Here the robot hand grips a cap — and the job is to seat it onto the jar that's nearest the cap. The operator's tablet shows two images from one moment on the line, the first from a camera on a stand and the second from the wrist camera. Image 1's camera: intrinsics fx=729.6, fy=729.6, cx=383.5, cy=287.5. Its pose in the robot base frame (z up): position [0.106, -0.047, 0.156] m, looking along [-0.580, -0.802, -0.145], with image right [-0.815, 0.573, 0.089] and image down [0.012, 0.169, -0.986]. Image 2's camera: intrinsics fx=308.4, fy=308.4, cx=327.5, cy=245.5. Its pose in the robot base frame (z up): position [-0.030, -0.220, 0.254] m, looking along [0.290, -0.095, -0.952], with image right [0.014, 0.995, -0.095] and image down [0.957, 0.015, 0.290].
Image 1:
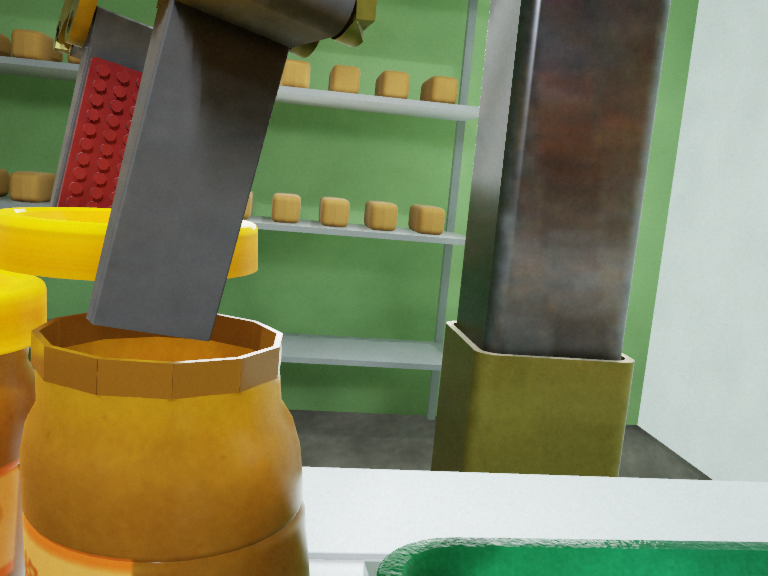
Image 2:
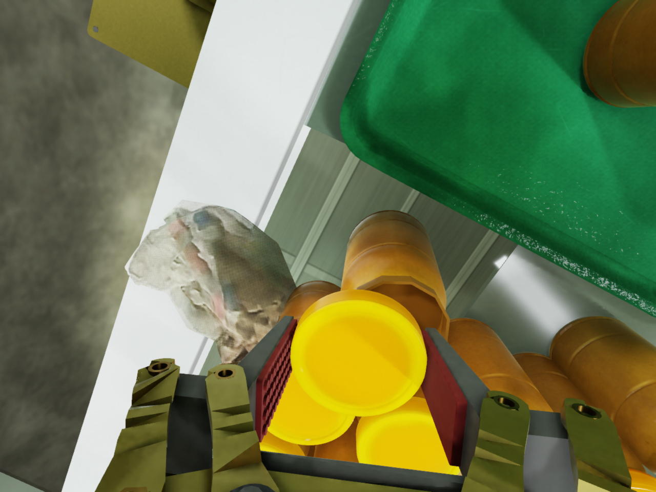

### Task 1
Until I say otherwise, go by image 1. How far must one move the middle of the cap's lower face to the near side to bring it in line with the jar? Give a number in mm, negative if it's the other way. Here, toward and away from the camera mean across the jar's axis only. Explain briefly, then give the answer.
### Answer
Image 1: leading end at (130, 263), jar at (164, 331)
Image 2: leading end at (357, 348), jar at (394, 329)
Let g be the gap along the axis, d the offset away from image 1's camera, and s the offset to the right in image 1
s ≈ -8.0 mm
In image 1 it looks 15.9 mm out along the axis: 0.98 g + 0.22 d + 0.01 s = 15.9
In image 2 it looks -18.2 mm across the axis (right is positive): -0.86 d + 0.51 s = -18.2
Solving: g = 12.6 mm, d = 16.4 mm
Answer: 16.4

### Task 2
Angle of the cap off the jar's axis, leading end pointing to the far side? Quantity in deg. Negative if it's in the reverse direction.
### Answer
0

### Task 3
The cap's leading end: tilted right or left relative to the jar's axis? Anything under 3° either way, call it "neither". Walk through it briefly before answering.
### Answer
Leading end at (130, 263)
10 mm back along its center line: (131, 220)
If it were straight, that would be at (131, 220)
The difference has a component of 0.8 px left
At about 4.56 px/mm, that's 0.8 / 4.56 = 0.2 mm
Its tail end leans asin(0.2 / 10) = 1° that way, so its leading end points right
Answer: neither

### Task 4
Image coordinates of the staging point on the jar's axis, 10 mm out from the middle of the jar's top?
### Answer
(166, 286)

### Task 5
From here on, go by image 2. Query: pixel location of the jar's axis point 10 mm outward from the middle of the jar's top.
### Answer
(397, 341)

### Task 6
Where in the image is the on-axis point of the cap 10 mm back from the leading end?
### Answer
(357, 362)

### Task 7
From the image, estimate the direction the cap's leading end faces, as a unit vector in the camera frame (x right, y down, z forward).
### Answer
[0.11, -0.30, 0.95]

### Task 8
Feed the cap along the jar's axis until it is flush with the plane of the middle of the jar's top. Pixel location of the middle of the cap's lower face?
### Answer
(357, 332)

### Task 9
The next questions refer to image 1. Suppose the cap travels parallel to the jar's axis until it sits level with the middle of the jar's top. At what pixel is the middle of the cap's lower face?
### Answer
(128, 315)

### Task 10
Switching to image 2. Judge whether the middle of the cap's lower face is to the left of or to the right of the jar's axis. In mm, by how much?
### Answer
18.3 mm left

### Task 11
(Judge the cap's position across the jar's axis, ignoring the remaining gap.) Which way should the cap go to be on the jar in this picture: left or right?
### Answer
right

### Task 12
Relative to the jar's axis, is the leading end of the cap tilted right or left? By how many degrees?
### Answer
1° right
